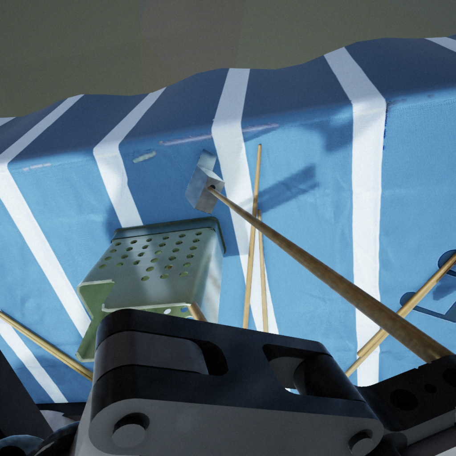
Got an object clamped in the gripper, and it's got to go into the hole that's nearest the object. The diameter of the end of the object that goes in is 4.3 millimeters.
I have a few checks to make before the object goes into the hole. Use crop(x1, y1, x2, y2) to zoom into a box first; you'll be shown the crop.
crop(160, 140, 260, 240)
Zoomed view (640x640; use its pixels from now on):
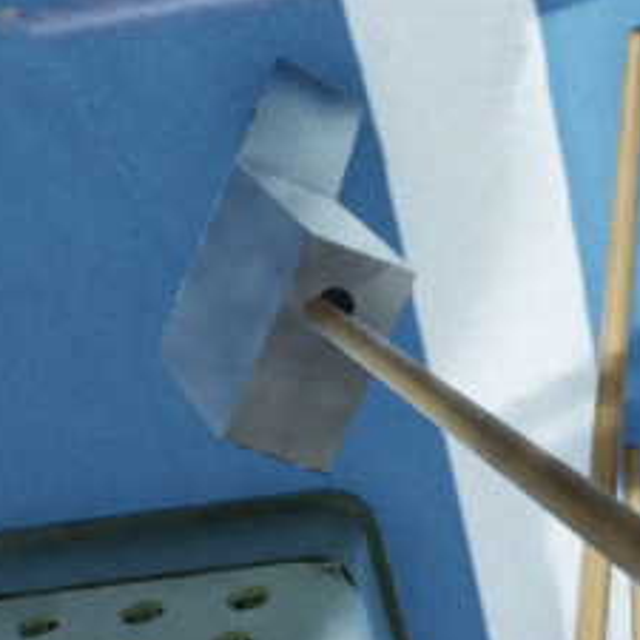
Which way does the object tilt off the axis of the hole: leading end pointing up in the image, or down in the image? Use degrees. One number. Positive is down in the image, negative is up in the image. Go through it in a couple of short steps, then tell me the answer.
Leading end at [311, 306]
50 mm back along its center line: [454, 412]
If it were straight, that would be at [439, 437]
The difference has a component of 22.3 px up in the image
At about 7.95 px/mm, that's 22.3 / 7.95 = 2.8 mm
Its rear end leans asin(2.8 / 50) = 3° that way, so its leading end points down in the image
So: 3
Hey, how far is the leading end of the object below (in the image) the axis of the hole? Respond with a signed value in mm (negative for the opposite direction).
-1.4
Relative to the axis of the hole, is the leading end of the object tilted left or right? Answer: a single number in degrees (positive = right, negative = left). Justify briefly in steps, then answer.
Leading end at [311, 306]
50 mm back along its center line: [454, 412]
If it were straight, that would be at [439, 437]
The difference has a component of 15.9 px right
At about 8.08 px/mm, that's 15.9 / 8.08 = 2.0 mm
Its rear end leans asin(2.0 / 50) = 2° that way, so its leading end points left
So: -2
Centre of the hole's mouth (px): [334, 308]
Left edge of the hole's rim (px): [313, 310]
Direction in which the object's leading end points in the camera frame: [-0.38, -0.34, 0.86]
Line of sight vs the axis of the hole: 26 deg
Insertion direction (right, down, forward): [-0.34, -0.40, 0.85]
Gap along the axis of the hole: 2.4 mm
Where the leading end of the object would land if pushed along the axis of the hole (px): [306, 301]
